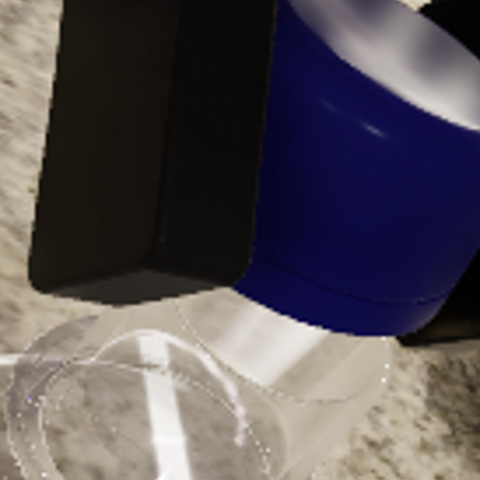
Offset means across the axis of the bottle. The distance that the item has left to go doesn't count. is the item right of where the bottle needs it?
no
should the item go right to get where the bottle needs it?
yes
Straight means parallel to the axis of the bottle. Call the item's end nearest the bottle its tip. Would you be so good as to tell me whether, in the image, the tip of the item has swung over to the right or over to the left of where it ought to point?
It has swung 6° over to the right.
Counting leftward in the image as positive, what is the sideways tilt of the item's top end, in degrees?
6°
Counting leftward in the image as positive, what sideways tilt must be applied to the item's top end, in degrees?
-6°
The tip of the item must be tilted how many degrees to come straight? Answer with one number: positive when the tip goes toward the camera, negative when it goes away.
-4°
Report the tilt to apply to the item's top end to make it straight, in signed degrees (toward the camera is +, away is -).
+4°
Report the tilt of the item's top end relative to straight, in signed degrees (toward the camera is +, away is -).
-4°
